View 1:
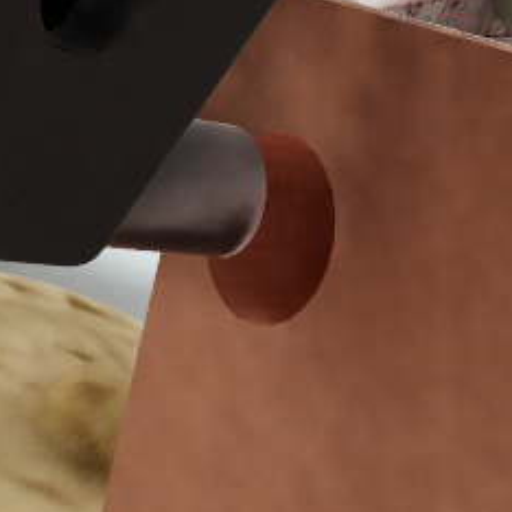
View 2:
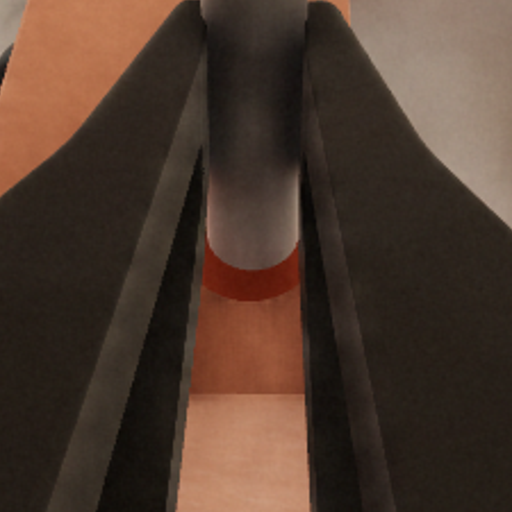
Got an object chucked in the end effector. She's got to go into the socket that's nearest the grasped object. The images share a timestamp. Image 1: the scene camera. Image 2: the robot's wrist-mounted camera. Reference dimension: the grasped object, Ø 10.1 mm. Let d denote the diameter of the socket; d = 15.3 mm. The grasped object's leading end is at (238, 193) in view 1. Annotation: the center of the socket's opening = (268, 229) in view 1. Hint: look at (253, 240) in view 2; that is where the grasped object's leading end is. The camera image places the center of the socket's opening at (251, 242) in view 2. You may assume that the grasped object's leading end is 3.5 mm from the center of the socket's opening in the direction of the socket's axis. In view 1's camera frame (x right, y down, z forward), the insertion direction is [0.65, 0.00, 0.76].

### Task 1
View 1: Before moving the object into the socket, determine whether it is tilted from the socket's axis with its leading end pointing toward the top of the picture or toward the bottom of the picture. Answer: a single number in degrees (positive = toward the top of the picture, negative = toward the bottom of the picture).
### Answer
+1
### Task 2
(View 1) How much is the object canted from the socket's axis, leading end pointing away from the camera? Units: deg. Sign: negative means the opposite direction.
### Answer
-1
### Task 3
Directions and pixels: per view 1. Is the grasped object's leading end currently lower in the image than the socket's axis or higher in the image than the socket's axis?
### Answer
Higher
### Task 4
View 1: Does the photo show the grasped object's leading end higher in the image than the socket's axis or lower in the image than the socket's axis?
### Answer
Higher
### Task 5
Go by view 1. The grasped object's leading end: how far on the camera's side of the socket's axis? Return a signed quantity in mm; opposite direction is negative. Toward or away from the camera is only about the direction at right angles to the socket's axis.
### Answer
+0.1
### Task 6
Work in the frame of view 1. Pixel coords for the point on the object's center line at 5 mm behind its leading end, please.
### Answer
(187, 186)
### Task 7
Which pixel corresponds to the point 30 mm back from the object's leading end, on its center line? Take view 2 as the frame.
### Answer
(254, 36)
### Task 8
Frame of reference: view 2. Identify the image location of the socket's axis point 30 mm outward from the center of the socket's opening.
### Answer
(246, 51)
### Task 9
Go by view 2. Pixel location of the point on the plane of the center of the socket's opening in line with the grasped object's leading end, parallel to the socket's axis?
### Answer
(253, 260)
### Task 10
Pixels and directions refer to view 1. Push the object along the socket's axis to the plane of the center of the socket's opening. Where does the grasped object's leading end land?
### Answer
(272, 198)
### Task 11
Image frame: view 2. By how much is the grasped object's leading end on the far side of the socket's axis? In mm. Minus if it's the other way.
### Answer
-2.4
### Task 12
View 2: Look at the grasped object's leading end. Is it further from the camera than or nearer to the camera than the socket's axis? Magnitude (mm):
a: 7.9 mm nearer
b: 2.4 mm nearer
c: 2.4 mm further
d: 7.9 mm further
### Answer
b
